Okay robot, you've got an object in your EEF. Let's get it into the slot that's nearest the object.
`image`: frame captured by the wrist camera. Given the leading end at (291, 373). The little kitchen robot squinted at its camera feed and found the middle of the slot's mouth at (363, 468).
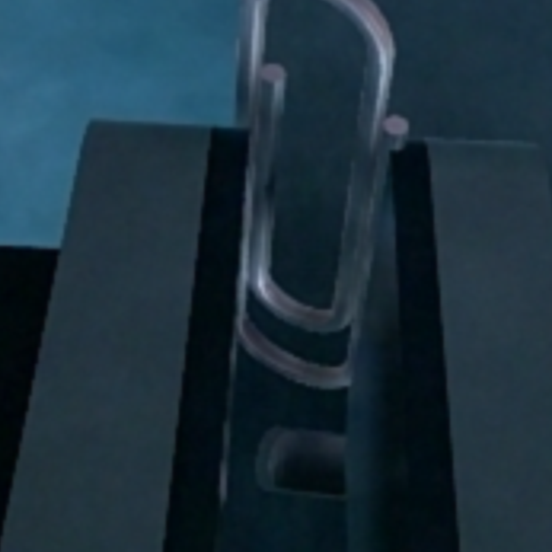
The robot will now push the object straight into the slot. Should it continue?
No. Twist the object 20 degrees anticlockwise, as seen from its tail end. Move the object 5 mm to the right. Then guide it straight in.
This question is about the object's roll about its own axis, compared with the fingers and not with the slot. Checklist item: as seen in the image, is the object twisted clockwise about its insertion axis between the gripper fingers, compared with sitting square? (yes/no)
Yes
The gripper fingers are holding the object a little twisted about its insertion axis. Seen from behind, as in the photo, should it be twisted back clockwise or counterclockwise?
Counterclockwise
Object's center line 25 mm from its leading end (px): (326, 34)
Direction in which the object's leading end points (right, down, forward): [-0.17, 0.71, 0.68]
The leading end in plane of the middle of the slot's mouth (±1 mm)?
No
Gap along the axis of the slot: 10 mm
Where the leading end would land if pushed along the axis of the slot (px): (282, 465)
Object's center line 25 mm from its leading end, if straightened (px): (325, 40)
